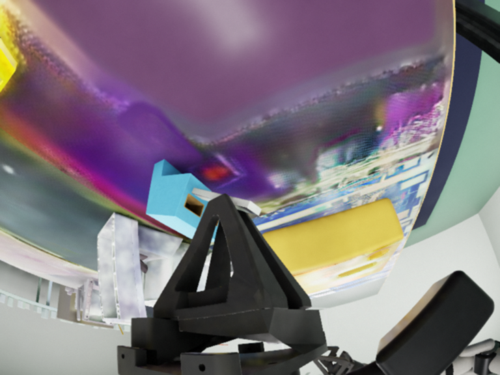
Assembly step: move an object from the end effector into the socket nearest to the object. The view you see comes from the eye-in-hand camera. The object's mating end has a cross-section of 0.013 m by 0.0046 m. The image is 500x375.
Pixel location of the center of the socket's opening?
[194, 205]
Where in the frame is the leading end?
[198, 193]
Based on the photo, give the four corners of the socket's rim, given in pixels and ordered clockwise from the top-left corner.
[188, 194], [203, 205], [199, 216], [184, 206]
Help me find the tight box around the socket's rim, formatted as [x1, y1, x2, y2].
[184, 194, 203, 216]
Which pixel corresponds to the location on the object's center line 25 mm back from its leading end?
[220, 199]
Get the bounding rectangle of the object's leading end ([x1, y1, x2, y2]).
[191, 187, 205, 200]
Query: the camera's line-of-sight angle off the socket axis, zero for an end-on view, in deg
46
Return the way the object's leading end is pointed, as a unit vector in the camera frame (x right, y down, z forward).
[-0.75, -0.14, 0.65]
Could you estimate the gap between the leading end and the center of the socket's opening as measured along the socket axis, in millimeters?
3.5
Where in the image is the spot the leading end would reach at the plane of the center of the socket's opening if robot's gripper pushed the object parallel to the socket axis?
[195, 193]
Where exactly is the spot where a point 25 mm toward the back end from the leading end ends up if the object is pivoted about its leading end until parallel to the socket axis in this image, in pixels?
[225, 193]
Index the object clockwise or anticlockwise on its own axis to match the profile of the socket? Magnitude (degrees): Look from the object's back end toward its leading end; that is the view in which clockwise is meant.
4 deg clockwise
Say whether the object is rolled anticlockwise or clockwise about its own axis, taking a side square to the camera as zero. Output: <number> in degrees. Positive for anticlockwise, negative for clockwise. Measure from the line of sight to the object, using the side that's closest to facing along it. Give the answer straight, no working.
-13
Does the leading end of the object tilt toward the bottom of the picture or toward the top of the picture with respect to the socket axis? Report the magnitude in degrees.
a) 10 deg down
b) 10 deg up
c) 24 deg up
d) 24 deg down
b
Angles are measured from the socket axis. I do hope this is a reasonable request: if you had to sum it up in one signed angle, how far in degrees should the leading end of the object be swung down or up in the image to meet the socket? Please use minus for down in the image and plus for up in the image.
-10°
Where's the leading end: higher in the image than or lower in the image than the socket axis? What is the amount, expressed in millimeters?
9.1 mm higher
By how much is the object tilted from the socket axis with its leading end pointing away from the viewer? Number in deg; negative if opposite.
10
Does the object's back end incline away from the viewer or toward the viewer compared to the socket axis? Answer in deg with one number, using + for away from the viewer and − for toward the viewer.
-10
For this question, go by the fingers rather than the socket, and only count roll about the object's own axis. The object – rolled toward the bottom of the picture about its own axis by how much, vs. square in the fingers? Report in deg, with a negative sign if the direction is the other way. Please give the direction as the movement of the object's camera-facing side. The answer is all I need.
2
